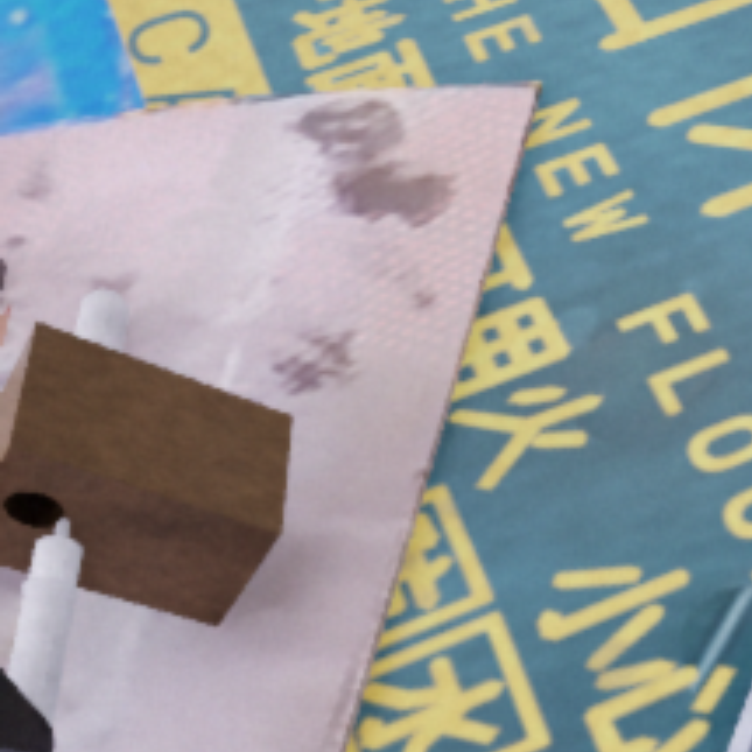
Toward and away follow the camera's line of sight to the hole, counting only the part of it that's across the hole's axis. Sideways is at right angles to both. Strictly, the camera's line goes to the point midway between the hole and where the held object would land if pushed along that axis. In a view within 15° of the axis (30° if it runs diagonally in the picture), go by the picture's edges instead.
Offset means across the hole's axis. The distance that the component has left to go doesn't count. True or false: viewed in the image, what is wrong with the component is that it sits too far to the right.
True
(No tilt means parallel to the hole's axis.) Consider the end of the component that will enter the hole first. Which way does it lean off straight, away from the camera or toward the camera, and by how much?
Toward the camera, 5.9°
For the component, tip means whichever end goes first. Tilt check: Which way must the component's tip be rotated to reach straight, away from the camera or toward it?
The tip must be rotated 5.9° away from the camera.
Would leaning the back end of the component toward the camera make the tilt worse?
No
